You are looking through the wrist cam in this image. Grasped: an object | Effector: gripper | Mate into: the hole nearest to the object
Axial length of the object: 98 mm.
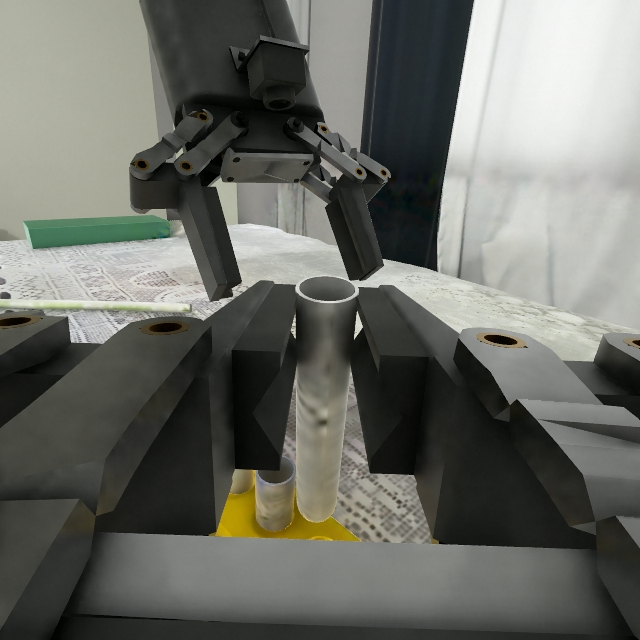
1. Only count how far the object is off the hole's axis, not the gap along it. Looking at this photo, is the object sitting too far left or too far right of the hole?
It's sitting too far left.
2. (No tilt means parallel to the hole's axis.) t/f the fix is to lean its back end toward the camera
false
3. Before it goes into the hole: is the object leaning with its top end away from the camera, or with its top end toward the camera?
toward
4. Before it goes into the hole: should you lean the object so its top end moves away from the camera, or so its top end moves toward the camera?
away
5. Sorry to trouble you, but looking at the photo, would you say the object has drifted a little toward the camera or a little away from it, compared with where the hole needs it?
away
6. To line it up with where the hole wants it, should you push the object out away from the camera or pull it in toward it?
Pull in
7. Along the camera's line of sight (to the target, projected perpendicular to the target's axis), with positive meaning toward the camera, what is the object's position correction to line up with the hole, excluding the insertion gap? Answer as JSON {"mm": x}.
{"mm": 7}
